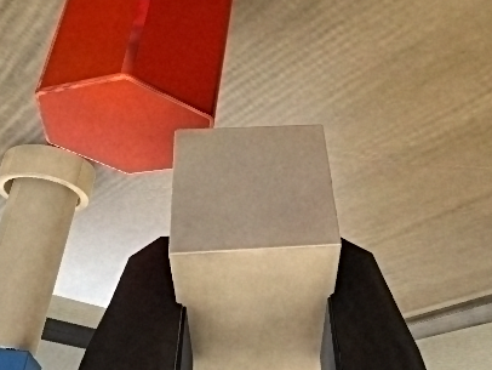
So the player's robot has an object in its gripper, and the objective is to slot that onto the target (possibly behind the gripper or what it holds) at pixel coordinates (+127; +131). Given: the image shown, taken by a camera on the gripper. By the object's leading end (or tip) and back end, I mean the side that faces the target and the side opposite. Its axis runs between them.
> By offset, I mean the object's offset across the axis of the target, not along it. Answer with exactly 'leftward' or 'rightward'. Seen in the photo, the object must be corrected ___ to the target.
leftward

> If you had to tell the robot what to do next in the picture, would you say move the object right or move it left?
I'd say move it left.

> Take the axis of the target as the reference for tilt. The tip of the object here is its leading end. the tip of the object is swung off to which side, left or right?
left

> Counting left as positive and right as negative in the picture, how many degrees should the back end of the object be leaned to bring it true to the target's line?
6°

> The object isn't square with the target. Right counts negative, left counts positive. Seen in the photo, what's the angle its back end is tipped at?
-6°

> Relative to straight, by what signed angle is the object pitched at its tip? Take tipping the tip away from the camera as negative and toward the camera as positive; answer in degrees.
-13°

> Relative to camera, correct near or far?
Near

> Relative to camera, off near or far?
Far

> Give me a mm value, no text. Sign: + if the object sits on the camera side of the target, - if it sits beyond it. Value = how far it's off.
-5.3
